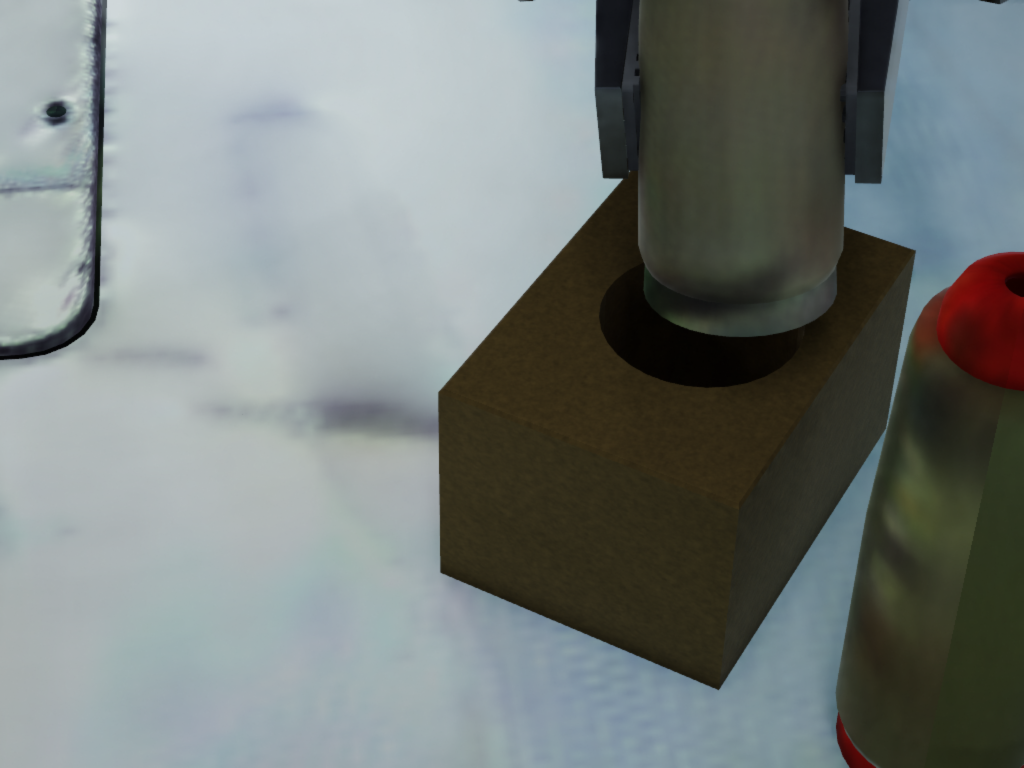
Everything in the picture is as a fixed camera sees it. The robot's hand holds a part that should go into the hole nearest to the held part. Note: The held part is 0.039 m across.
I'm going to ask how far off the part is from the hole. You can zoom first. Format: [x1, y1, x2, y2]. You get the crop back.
[410, 0, 990, 580]
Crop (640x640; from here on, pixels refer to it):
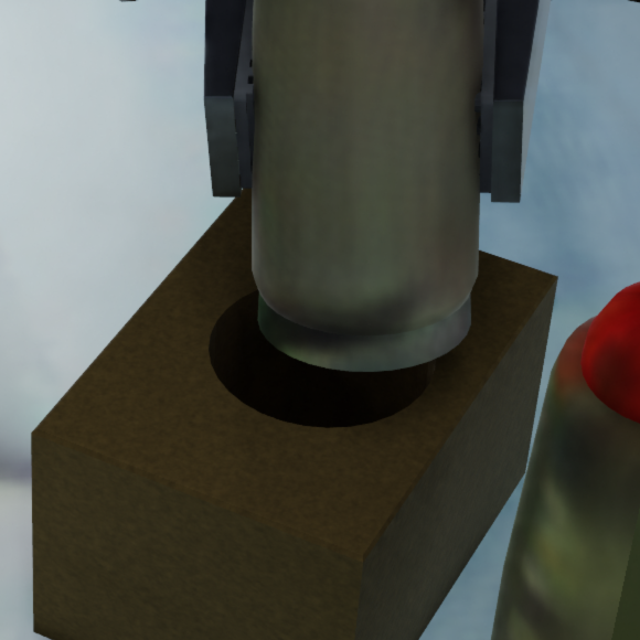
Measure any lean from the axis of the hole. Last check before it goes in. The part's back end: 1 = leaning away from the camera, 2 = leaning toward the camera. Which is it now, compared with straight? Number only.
1
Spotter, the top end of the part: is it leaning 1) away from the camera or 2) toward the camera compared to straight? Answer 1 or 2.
1
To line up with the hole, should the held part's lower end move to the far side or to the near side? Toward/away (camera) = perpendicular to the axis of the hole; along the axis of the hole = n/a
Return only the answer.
Far side
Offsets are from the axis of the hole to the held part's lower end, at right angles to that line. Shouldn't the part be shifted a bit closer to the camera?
No
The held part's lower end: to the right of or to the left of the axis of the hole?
Right
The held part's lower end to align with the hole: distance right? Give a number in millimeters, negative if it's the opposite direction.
-6.8
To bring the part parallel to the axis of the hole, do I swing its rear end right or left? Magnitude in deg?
Right, 4°
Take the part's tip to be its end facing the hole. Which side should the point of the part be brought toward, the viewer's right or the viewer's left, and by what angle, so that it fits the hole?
The viewer's left, 4°
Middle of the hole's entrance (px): x=322, y=351
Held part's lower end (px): x=364, y=316
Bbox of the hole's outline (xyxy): [209, 280, 435, 427]
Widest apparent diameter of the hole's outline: 227 px
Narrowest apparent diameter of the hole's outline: 146 px
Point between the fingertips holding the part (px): x=364, y=140
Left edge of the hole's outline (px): x=209, y=340
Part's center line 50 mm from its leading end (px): x=367, y=54
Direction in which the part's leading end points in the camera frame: [0.04, 0.84, 0.53]
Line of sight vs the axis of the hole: 50°
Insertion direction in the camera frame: [-0.01, 0.74, 0.67]
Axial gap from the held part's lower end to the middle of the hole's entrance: 11.4 mm
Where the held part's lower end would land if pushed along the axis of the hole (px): x=359, y=365
